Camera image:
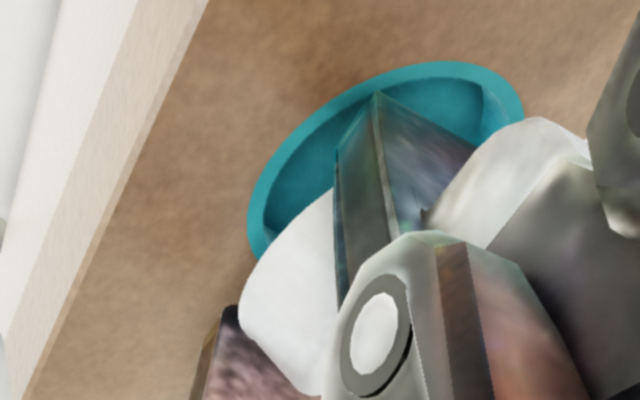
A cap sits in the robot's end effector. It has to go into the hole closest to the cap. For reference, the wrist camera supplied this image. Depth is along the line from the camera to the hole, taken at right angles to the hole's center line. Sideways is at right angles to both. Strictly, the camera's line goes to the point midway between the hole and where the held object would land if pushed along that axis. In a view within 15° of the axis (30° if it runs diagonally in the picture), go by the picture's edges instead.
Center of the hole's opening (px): (389, 188)
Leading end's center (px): (335, 252)
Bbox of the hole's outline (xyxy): [263, 76, 510, 277]
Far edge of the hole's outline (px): (420, 252)
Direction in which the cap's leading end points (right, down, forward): [-0.61, -0.66, 0.44]
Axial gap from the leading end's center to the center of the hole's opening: 4.4 mm
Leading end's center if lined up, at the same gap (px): (405, 214)
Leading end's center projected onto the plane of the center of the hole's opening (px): (321, 225)
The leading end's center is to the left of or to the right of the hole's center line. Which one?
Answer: Left
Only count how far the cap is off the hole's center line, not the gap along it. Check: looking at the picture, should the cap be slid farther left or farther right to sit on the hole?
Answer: Farther right
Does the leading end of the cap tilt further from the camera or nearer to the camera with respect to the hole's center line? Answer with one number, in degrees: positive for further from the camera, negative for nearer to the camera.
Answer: -11
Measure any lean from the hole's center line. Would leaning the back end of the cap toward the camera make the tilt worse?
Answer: No
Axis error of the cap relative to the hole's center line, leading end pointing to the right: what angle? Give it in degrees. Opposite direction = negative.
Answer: -13
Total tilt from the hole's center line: 17°
